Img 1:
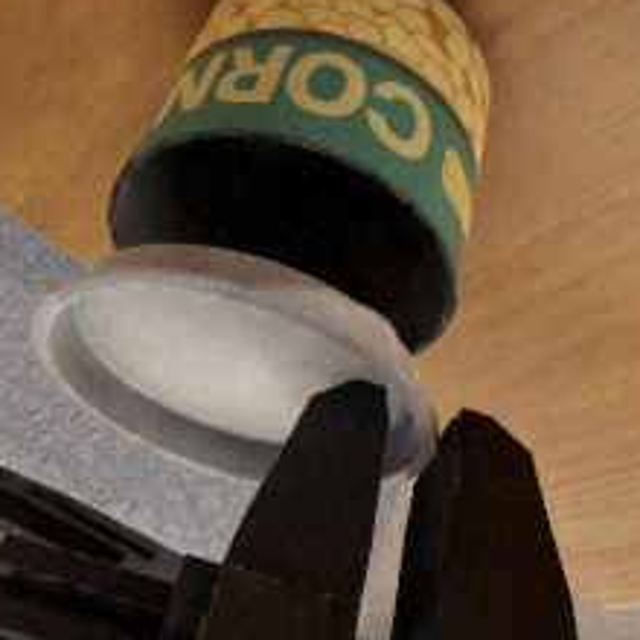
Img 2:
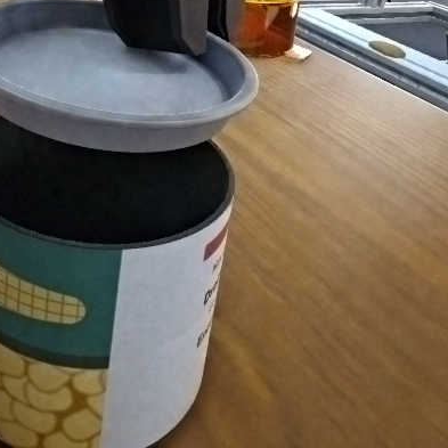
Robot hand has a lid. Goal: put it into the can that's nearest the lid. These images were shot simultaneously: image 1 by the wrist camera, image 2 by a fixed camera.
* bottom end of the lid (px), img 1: (243, 355)
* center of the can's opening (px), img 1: (276, 267)
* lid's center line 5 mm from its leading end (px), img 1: (234, 381)
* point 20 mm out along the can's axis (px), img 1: (244, 358)
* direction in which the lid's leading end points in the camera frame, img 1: [0.25, -0.75, 0.62]
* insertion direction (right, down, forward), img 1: [0.25, -0.70, 0.67]
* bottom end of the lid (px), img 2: (103, 80)
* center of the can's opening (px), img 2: (97, 157)
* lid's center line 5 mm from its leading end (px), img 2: (106, 60)
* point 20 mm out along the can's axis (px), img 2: (105, 78)
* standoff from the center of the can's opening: 0.020 m
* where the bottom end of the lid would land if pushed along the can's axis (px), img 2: (95, 157)
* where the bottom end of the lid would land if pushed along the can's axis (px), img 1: (275, 266)
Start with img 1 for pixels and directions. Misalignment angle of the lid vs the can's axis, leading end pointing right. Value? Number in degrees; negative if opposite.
-1
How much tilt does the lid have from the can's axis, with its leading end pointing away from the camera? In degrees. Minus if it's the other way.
-4
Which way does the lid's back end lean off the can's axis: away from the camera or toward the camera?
away
